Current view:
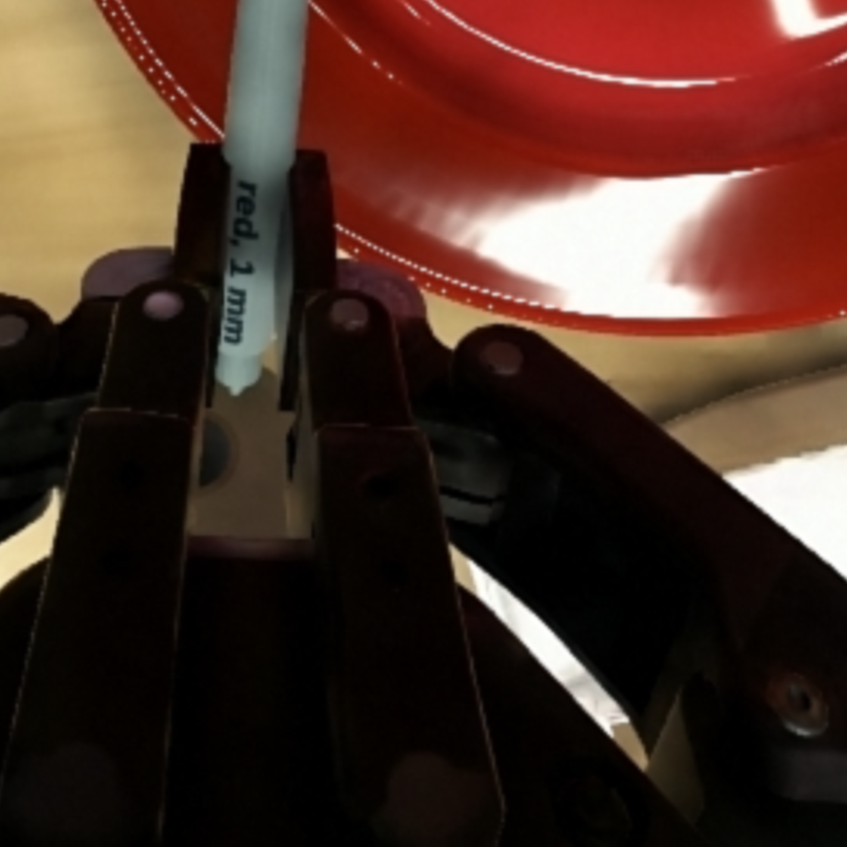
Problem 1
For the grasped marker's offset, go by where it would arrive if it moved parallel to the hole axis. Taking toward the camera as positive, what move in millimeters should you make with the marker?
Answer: 3 mm
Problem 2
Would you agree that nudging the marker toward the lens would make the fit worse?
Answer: No
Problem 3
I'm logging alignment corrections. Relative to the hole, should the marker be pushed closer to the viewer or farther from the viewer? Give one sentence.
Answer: It should be pushed closer to the viewer.
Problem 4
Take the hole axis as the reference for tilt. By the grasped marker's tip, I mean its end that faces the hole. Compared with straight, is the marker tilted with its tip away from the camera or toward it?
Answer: It's tilted with its tip toward the camera.
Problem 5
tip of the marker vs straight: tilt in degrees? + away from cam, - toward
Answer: -2.1°
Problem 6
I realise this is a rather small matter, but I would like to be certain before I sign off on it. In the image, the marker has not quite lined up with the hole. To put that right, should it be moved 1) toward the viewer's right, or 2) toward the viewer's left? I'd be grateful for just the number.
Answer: 2
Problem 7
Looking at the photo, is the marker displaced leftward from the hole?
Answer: No
